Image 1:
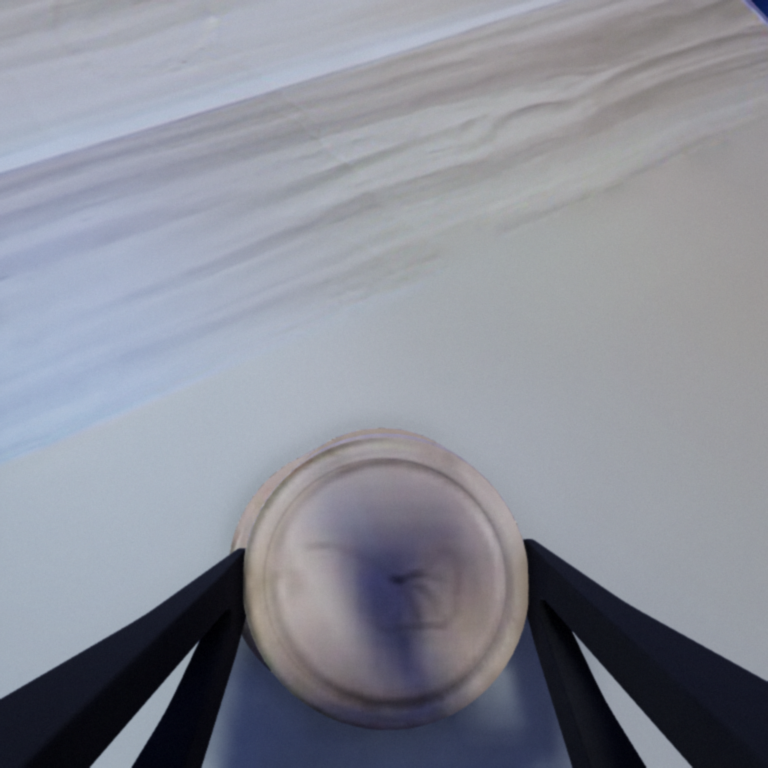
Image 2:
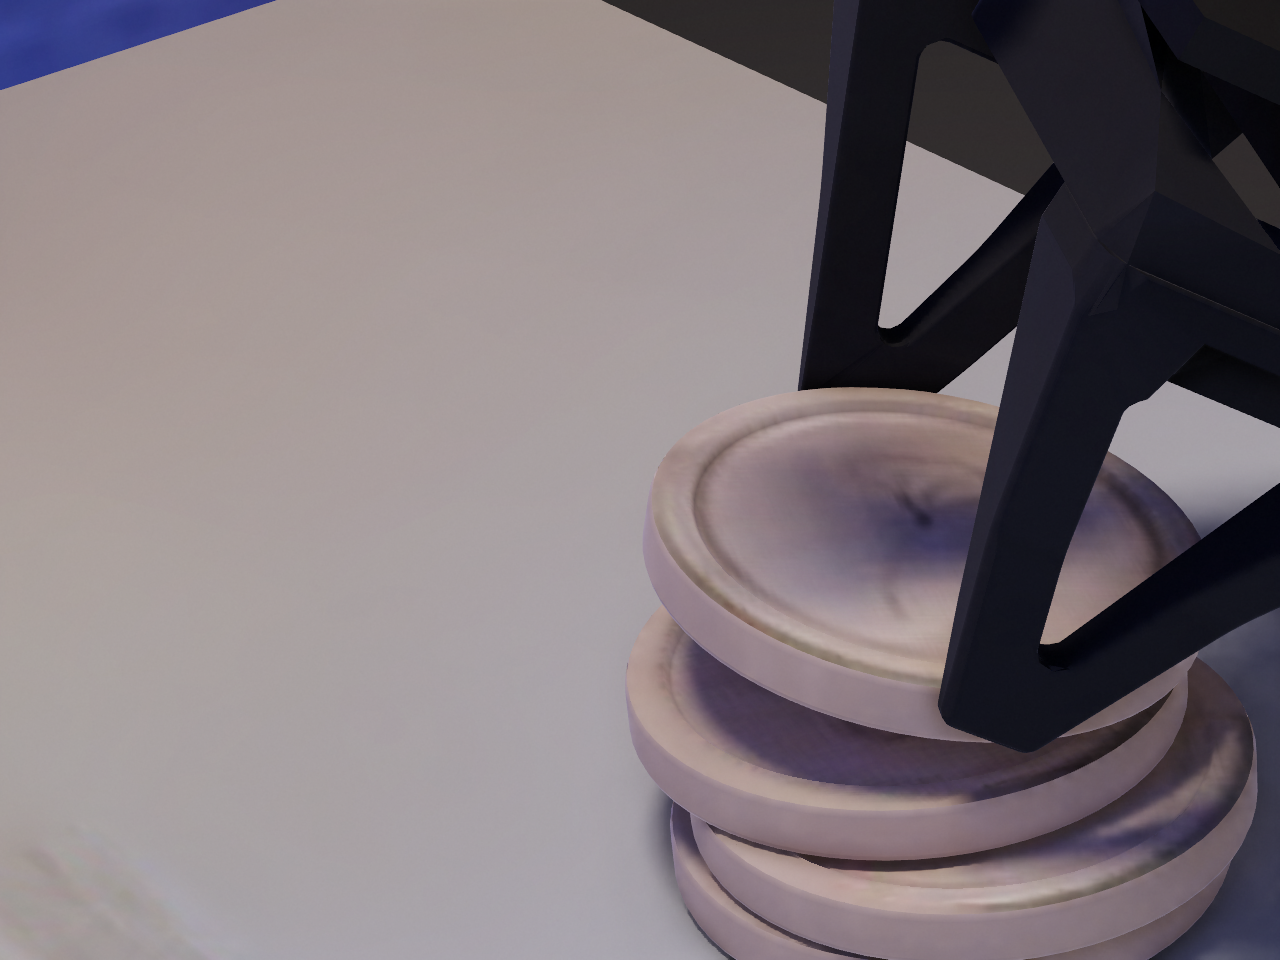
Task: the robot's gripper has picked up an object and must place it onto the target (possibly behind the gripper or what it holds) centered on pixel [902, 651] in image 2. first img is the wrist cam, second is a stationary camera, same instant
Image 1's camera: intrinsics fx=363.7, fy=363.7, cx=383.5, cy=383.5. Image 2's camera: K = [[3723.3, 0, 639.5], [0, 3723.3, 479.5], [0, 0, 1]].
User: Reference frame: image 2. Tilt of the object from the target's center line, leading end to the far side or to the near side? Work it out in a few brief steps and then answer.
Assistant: Leading end at [921, 581]
10 mm back along its center line: [933, 520]
If it were straight, that would be at [917, 519]
The difference has a component of 1.2 px to the near side
At about 3.58 px/mm, that's 1.2 / 3.58 = 0.3 mm
Its tail end leans asin(0.3 / 10) = 2° that way, so its leading end points to the far side
Answer: Far side

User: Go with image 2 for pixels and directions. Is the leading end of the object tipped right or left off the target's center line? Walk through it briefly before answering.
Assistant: Leading end at [921, 581]
10 mm back along its center line: [933, 520]
If it were straight, that would be at [917, 519]
The difference has a component of 16.2 px right
At about 7.25 px/mm, that's 16.2 / 7.25 = 2.2 mm
Its tail end leans asin(2.2 / 10) = 13° that way, so its leading end points left
Answer: Left

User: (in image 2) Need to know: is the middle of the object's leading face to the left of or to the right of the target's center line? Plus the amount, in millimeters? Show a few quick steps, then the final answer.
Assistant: Leading end at [921, 581], target at [902, 651]
Gap along the axis ≈ 10.7 mm
Pushed straight on, it lands at [926, 646]
Its miss has a component of 23.9 px right
Scale that way ≈ 7.11 px/mm
Offset = 23.9 / 7.11 = 3.4 mm
Answer: 3.4 mm right

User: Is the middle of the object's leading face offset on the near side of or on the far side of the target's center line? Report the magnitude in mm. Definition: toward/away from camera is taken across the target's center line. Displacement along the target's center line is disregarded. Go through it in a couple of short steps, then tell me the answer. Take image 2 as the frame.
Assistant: Leading end at [921, 581], target at [902, 651]
Gap along the axis ≈ 10.7 mm
Pushed straight on, it lands at [926, 646]
Its miss has a component of 3.3 px to the far side
Scale that way ≈ 3.72 px/mm
Offset = 3.3 / 3.72 = 0.9 mm
Answer: 0.9 mm to the far side
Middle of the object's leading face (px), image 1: [385, 567]
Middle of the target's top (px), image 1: [382, 547]
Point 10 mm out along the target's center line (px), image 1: [384, 554]
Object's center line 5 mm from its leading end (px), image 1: [384, 575]
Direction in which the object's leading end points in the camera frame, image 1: [0.02, 0.04, 1.00]
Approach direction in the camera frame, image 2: [0.10, 0.87, 0.48]
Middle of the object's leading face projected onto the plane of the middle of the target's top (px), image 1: [383, 559]
